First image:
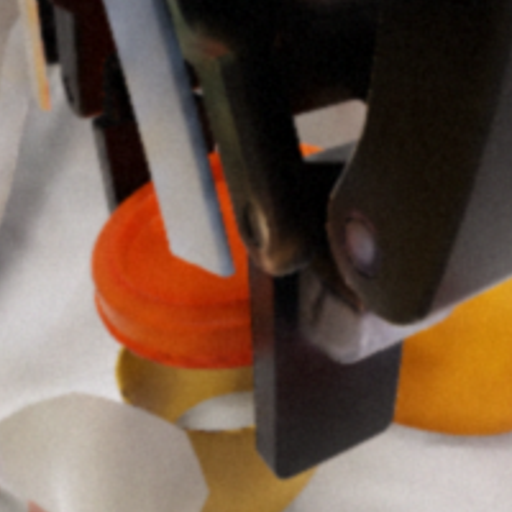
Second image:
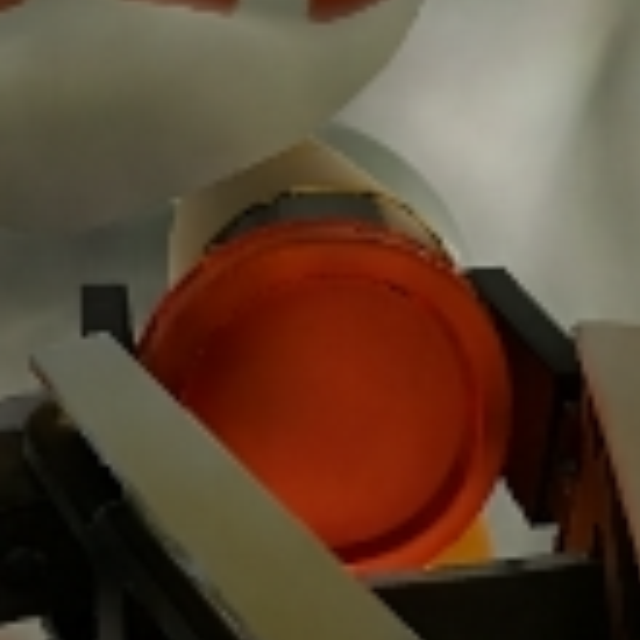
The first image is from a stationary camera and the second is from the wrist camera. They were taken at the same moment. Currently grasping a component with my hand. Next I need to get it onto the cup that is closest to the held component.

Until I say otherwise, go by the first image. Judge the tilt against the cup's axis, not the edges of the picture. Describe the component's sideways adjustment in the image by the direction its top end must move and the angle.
Right, 6.1°
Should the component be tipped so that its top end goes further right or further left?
right
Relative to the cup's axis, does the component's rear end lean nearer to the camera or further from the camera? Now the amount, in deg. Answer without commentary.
Nearer, 4.6°
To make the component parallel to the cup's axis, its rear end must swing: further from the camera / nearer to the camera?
Further
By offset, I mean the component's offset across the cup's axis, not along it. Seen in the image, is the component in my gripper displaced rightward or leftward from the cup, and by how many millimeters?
Rightward, 5 mm
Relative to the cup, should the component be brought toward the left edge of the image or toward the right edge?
It should be brought toward the left edge.
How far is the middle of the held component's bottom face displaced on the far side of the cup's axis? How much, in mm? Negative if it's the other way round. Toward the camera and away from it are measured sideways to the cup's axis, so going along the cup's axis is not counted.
-5
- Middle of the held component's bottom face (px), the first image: [242, 257]
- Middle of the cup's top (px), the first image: [229, 348]
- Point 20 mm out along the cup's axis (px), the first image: [214, 258]
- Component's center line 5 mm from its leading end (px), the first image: [235, 232]
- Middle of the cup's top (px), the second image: [324, 329]
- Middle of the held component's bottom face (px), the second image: [319, 410]
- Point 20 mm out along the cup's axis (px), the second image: [362, 382]
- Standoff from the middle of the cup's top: 22 mm
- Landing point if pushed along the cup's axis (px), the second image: [281, 347]
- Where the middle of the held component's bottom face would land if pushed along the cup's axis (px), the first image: [257, 360]
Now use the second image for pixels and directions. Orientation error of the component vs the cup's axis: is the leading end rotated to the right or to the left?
Right
